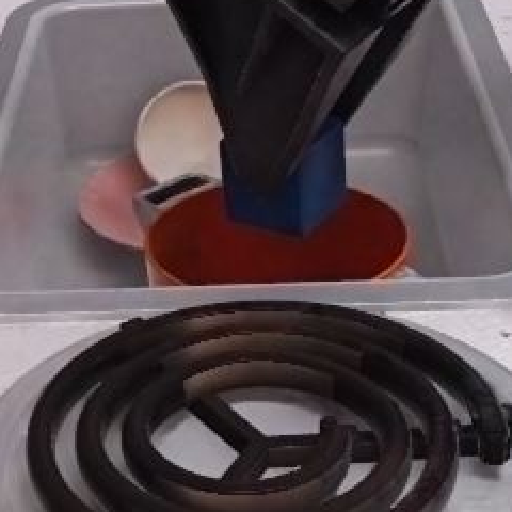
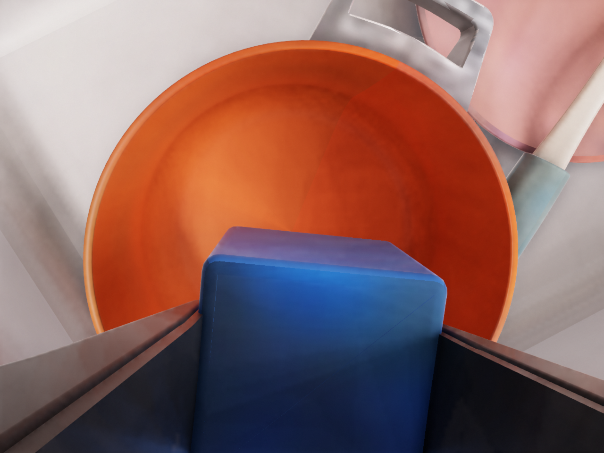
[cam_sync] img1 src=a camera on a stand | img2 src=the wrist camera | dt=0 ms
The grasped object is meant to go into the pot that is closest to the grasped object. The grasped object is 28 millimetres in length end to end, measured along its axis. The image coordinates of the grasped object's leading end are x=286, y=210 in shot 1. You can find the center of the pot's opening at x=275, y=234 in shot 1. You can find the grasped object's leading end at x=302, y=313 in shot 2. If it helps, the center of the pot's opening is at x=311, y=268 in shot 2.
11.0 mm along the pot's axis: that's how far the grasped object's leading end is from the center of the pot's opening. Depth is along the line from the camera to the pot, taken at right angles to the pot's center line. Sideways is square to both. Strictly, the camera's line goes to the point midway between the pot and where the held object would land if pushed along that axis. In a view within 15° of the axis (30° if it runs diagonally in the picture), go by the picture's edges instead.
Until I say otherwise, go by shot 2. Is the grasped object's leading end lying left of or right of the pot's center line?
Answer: left
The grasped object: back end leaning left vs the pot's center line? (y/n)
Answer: yes
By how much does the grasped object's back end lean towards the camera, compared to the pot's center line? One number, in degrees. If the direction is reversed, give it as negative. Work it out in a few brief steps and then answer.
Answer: Leading end at x=302, y=313
20 mm back along its center line: x=310, y=359
If it were straight, that would be at x=319, y=362
The difference has a component of 6.3 px closer to the camera
At about 7.1 px/mm, that's 6.3 / 7.1 = 0.9 mm
Its back end leans asin(0.9 / 20) = 3° that way, so its leading end points farther from the camera
Answer: 3
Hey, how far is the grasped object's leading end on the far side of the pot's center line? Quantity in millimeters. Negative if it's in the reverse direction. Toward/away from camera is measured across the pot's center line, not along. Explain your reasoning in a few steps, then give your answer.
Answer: Shot 2: leading end at x=302, y=313, pot at x=311, y=268
Shot 1: leading end at x=286, y=210, pot at x=275, y=234
Let g be the gap along the axis, d the offset away from shot 2's camera, and s the offset to the right in shot 2
s ≈ -4.7 mm
In shot 2 it looks 6.1 mm out along the axis: 0.27 g + 0.96 d + 0.09 s = 6.1
In shot 1 it looks 7.5 mm out along the axis: 0.88 g - 0.02 d + 0.47 s = 7.5
Solving: g = 11.1 mm, d = 3.7 mm
Answer: 3.7
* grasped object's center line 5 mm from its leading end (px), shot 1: x=285, y=196
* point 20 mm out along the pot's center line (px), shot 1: x=274, y=178
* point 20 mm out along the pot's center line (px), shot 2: x=327, y=299
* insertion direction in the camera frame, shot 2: [-0.11, -0.15, 0.98]
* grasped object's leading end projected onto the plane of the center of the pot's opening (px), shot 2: x=296, y=295
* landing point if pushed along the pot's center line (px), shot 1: x=287, y=241
